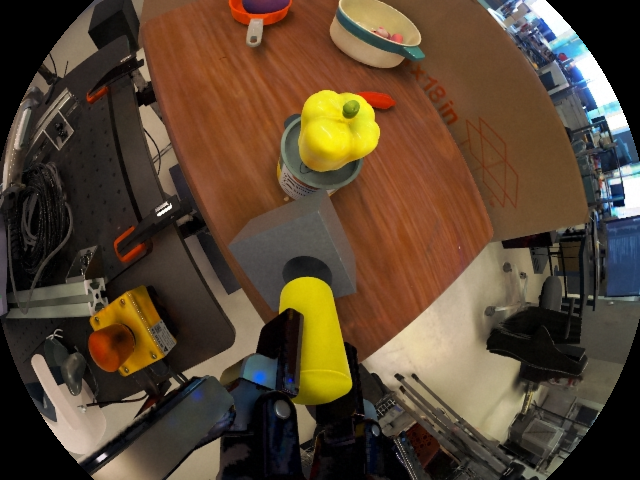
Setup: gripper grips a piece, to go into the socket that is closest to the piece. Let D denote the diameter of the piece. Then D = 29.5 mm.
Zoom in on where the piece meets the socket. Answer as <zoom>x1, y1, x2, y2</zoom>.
<zoom>190, 180, 440, 430</zoom>
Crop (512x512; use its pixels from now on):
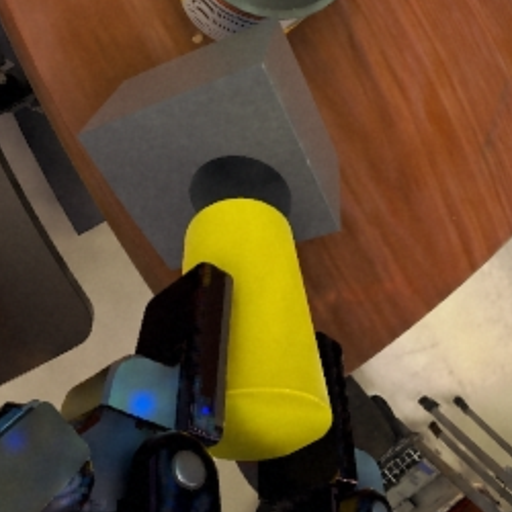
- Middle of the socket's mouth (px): (239, 198)
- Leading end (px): (238, 241)
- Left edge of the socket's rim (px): (189, 186)
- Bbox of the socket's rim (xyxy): [189, 155, 291, 236]
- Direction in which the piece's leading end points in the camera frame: [-0.09, -0.41, 0.91]
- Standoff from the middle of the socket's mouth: 18.0 mm
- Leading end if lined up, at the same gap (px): (229, 239)
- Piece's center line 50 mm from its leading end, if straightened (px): (201, 404)
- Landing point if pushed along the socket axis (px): (248, 201)
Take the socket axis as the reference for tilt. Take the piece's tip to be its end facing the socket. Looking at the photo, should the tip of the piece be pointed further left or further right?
It should be pointed further right.
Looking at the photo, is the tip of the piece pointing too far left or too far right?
It's pointing too far left.
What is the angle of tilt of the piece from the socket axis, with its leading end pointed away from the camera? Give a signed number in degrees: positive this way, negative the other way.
7.5
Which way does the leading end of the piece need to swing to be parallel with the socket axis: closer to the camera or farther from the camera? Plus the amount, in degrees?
Closer, 7.5 degrees
